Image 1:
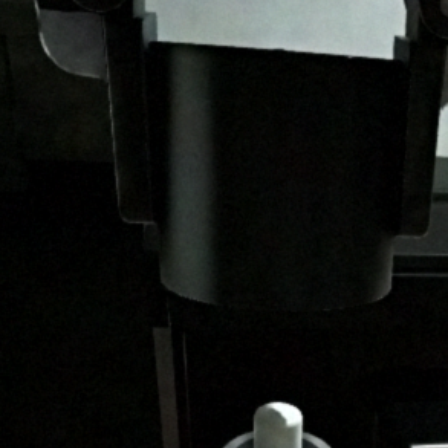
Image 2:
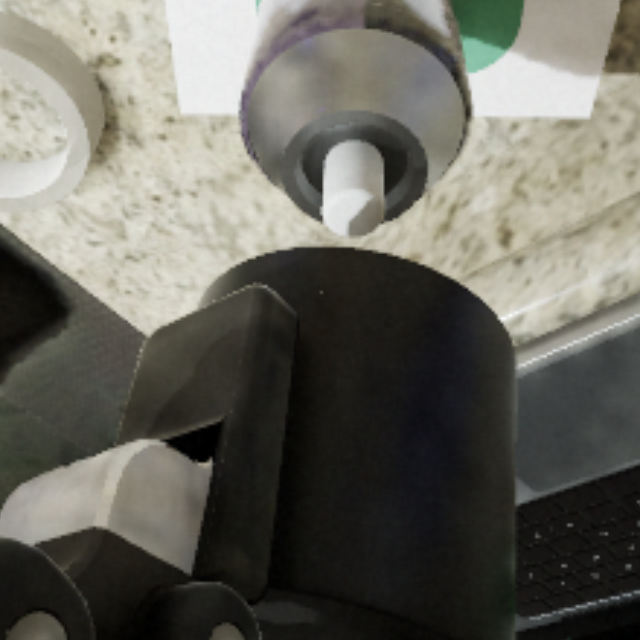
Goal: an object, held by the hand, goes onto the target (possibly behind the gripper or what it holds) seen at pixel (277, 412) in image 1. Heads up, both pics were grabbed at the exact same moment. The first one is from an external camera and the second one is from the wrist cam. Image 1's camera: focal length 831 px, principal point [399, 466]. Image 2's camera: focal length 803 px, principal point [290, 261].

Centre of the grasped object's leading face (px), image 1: [278, 280]
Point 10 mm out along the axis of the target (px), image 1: [278, 377]
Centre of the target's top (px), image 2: [353, 217]
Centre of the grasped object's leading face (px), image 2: [350, 356]
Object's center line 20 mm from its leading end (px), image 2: [331, 469]
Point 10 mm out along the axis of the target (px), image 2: [353, 252]
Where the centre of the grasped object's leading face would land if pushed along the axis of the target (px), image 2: [351, 218]
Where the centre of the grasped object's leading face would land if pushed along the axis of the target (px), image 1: [277, 411]
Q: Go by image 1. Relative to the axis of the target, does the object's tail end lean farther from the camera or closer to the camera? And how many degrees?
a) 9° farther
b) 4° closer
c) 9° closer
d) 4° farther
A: a
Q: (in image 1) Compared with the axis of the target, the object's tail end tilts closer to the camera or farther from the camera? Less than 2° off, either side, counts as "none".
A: Farther
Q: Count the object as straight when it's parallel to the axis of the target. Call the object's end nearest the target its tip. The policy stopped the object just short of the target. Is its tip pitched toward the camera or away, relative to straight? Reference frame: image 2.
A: Its tip is pitched toward the camera.
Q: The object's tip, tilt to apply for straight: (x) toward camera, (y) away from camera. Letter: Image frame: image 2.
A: y
